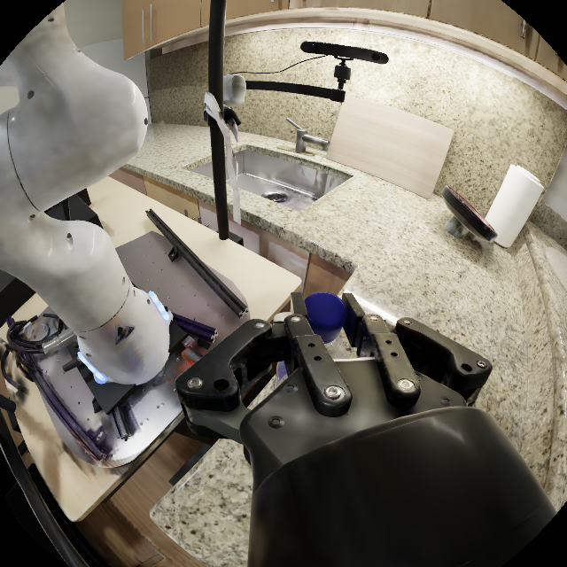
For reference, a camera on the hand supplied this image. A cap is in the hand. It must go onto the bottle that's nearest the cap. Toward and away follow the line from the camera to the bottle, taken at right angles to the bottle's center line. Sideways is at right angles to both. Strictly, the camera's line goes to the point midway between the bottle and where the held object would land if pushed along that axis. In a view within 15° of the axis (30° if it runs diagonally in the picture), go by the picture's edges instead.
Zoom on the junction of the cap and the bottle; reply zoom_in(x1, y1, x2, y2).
zoom_in(260, 270, 370, 380)
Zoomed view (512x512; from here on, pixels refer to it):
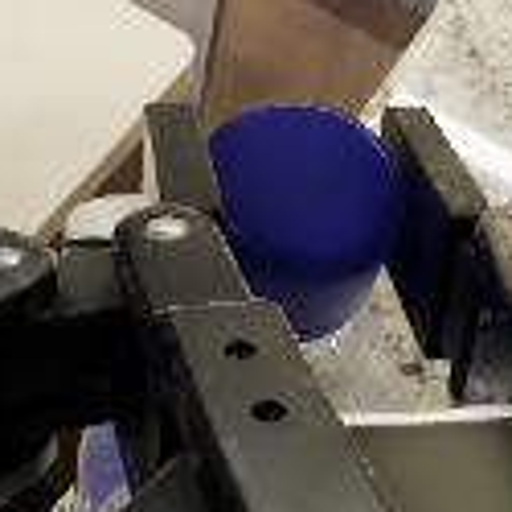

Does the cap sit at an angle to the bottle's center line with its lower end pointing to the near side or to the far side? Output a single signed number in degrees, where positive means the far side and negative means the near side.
2

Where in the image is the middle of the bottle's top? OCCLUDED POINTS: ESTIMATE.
(311, 314)

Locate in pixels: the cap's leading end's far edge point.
(307, 182)

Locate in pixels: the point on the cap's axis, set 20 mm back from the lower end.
(301, 184)

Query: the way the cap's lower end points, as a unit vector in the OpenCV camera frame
[-0.03, 0.64, 0.77]

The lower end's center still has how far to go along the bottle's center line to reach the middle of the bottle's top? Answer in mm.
16.7 mm

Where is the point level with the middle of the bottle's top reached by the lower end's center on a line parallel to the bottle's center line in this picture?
(261, 311)

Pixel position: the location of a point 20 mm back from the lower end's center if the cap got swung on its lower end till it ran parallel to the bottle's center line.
(304, 180)
